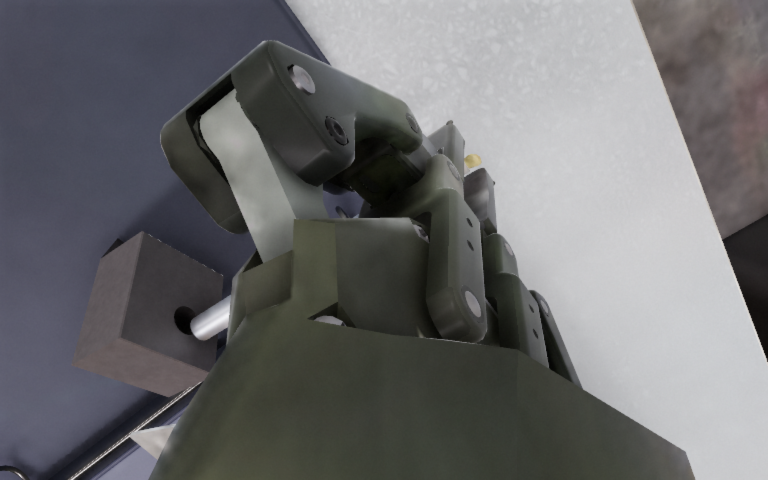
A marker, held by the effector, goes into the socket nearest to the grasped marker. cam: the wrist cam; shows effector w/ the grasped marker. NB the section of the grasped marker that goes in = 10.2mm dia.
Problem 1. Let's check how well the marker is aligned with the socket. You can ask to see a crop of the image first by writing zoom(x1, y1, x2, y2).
zoom(160, 280, 260, 380)
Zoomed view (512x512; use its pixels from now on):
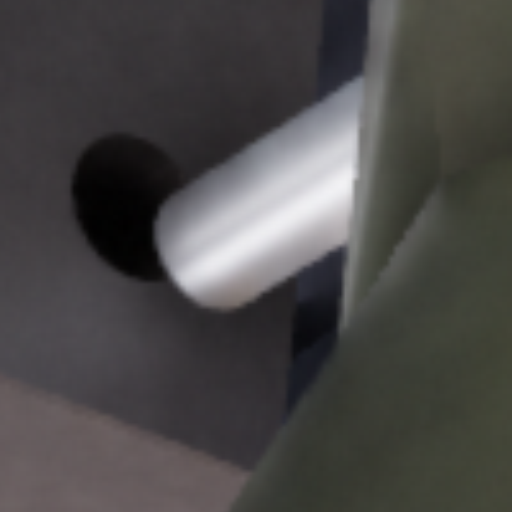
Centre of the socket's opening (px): [137, 207]
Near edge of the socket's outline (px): [84, 235]
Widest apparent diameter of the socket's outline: 157 px
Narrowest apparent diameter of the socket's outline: 116 px
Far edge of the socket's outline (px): [188, 181]
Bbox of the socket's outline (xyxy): [72, 134, 200, 281]
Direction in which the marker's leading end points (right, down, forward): [-0.82, 0.49, 0.29]
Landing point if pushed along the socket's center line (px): [180, 264]

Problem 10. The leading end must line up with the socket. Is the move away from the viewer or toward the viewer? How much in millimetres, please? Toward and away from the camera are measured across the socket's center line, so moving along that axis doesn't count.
Toward, 1.1 mm

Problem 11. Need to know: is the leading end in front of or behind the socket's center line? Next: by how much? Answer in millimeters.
Behind, 1.1 mm

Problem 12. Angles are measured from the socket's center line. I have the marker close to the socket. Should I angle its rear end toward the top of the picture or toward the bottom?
Bottom
